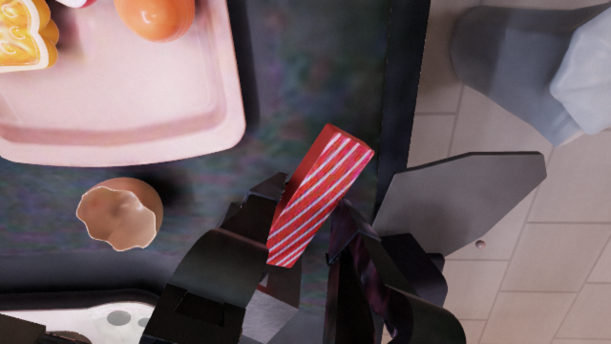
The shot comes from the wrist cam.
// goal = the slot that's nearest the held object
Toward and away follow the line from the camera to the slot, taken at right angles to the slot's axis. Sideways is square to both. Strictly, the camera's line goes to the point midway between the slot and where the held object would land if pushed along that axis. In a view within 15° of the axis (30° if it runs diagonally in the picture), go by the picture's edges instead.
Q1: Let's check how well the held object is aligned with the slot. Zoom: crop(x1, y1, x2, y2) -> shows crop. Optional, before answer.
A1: crop(210, 110, 440, 340)
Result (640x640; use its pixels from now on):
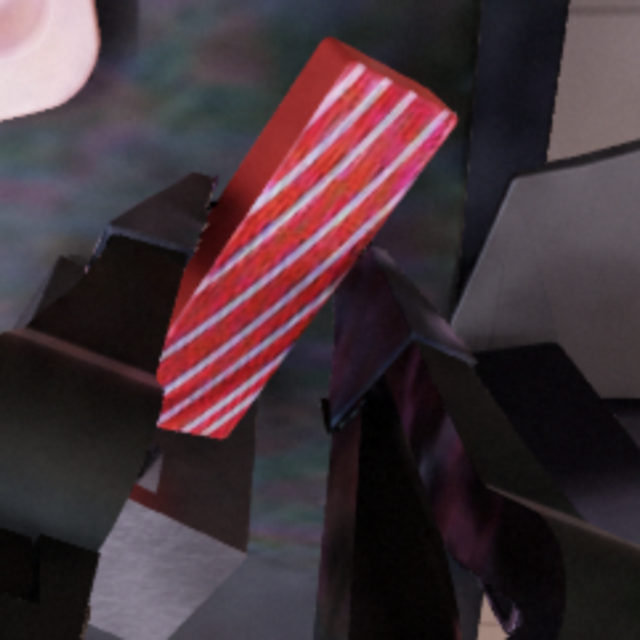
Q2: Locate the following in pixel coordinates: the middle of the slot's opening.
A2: x=101, y=442
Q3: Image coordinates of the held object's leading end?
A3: x=163, y=410
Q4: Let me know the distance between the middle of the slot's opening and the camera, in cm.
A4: 17.7 cm
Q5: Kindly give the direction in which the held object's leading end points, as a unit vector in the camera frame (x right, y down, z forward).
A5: [-0.53, 0.80, 0.29]
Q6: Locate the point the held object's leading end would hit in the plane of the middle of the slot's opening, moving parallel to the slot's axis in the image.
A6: x=130, y=451
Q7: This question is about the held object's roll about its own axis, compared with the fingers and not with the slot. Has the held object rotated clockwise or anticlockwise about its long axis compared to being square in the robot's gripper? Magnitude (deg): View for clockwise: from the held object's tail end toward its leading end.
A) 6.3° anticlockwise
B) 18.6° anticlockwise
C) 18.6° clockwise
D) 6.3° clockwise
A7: B
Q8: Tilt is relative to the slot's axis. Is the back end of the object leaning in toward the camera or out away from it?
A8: away
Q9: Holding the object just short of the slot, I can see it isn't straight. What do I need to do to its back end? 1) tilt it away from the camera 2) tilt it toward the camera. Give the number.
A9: 2
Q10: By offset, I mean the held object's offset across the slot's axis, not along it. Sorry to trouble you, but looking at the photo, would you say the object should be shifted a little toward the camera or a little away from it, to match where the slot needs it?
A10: toward
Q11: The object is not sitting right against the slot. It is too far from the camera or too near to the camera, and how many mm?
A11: Too far from the camera, by 3.0 mm.
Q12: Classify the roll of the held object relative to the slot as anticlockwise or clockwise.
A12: anticlockwise
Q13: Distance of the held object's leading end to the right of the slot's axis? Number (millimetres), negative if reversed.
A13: 5.3
